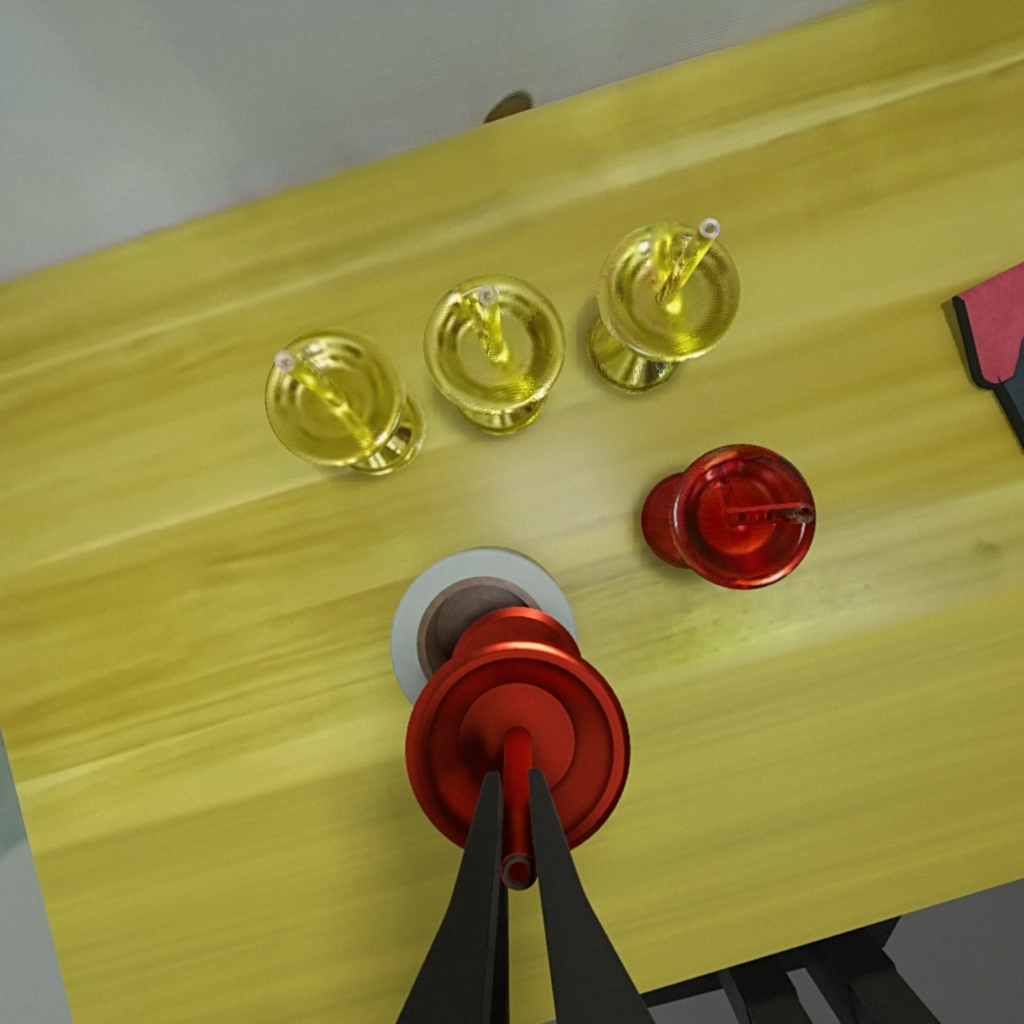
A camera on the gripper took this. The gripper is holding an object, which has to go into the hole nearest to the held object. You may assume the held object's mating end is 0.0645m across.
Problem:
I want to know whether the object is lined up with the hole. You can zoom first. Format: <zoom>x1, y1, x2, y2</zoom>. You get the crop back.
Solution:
<zoom>230, 470, 710, 950</zoom>
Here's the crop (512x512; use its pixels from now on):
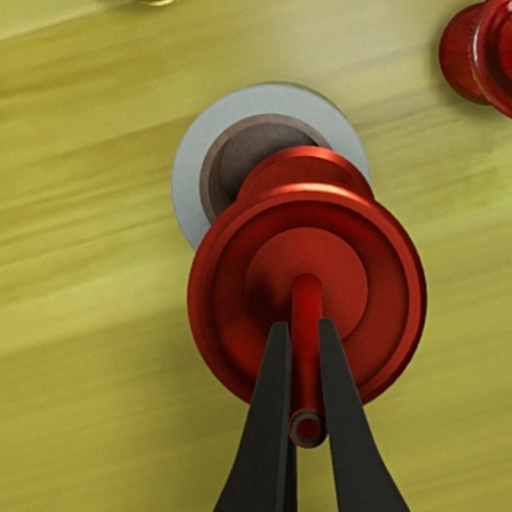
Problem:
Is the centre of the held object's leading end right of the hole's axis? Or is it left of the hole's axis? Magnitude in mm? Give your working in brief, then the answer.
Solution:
Leading end at x=305, y=216, hole at x=270, y=185
Gap along the axis ≈ 34.1 mm
Pushed straight in, it lands at x=306, y=196
Its miss has a component of 35.9 px right
Scale that way ≈ 1.91 px/mm
Offset = 35.9 / 1.91 = 18.8 mm
So: right, 18.8 mm
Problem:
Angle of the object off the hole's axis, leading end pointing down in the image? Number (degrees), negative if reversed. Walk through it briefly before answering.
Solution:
Leading end at x=305, y=216
50 mm back along its center line: x=306, y=263
If it were straight, that would be at x=305, y=260
The difference has a component of 3.2 px down in the image
At about 2.86 px/mm, that's 3.2 / 2.86 = 1.1 mm
Its rear end leans asin(1.1 / 50) = 1° that way, so its leading end points up in the image
So: -1
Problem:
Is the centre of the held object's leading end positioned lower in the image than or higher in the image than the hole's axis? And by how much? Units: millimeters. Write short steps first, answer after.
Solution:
Leading end at x=305, y=216, hole at x=270, y=185
Gap along the axis ≈ 34.1 mm
Pushed straight in, it lands at x=306, y=196
Its miss has a component of 10.9 px down in the image
Scale that way ≈ 1.93 px/mm
Offset = 10.9 / 1.93 = 5.6 mm
So: lower, 5.6 mm
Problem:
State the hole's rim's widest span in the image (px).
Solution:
126 px
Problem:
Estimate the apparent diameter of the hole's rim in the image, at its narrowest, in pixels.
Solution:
124 px
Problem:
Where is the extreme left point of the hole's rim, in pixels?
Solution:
x=207, y=185
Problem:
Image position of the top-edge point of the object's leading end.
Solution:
x=305, y=145
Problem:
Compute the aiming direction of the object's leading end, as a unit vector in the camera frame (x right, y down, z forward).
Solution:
[0.01, 0.01, 1.00]
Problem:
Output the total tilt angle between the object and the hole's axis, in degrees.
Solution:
1 degree
